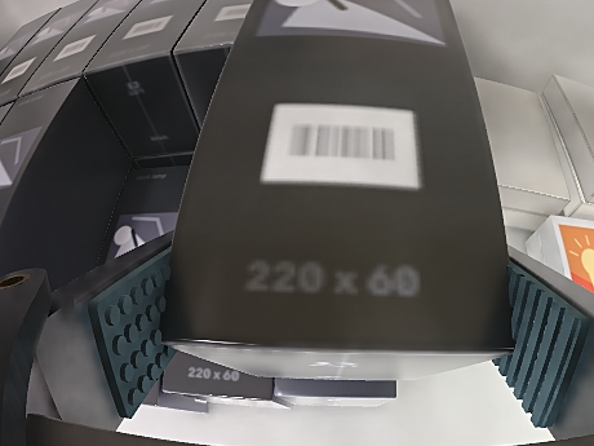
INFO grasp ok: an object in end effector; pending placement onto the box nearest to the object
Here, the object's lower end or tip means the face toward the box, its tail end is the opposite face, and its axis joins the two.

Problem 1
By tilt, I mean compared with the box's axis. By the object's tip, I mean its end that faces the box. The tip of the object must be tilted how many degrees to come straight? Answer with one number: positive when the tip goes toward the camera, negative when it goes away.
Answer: +4°

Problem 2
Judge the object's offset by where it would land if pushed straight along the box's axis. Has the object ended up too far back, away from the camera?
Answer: Yes

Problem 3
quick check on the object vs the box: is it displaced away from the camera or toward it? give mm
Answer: away from the camera, 4.6 mm
